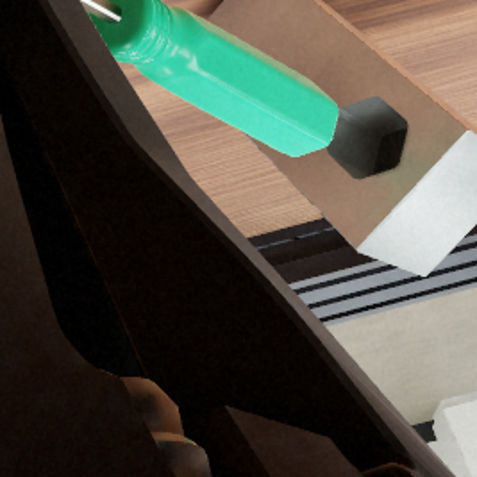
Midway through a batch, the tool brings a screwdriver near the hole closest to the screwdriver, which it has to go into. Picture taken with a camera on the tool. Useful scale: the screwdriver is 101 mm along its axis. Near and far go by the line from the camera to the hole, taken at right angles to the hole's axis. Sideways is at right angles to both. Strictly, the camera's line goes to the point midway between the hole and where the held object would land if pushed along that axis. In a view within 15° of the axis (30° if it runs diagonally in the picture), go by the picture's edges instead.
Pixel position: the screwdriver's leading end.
[310, 123]

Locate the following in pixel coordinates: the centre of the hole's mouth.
[366, 137]

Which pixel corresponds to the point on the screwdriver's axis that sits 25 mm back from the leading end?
[227, 77]

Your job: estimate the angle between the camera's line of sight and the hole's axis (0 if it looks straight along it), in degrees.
26°

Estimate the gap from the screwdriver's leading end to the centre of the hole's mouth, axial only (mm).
21.4 mm

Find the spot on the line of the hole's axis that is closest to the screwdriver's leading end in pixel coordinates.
[308, 104]

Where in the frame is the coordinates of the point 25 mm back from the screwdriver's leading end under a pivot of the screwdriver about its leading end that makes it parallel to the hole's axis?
[226, 79]

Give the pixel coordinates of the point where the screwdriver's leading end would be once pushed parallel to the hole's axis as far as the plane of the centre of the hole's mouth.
[368, 154]

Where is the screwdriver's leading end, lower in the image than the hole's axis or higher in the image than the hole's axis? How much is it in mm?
Lower, 2.4 mm

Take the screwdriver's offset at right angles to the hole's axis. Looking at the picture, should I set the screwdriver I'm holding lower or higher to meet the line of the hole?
higher

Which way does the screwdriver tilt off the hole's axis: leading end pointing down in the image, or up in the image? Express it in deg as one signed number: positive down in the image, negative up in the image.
0

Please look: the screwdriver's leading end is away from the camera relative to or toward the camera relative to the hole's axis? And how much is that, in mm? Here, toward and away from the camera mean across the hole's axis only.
Toward, 1.7 mm

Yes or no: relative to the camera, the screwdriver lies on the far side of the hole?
No

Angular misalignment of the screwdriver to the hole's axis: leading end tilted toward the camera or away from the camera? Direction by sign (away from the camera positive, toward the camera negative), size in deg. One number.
0

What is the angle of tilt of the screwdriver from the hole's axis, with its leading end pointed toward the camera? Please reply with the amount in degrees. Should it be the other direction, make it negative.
0
